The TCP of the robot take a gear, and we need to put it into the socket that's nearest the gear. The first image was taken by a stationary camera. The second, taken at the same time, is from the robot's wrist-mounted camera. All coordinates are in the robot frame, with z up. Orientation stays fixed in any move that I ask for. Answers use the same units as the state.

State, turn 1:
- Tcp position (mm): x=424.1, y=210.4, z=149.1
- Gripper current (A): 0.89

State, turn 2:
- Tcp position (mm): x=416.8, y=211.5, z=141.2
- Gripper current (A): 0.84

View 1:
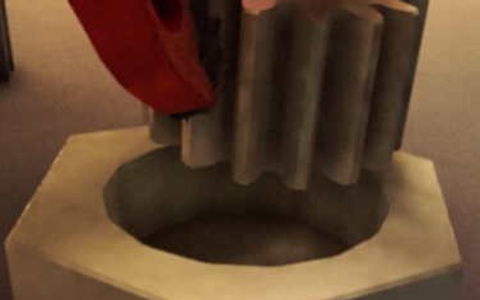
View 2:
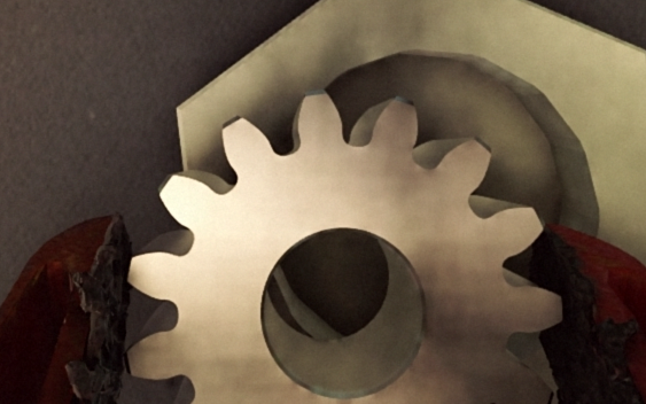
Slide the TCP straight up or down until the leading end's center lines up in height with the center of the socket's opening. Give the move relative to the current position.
x=0.0, y=0.0, z=-5.2

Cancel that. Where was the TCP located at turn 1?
x=424.1, y=210.4, z=149.1
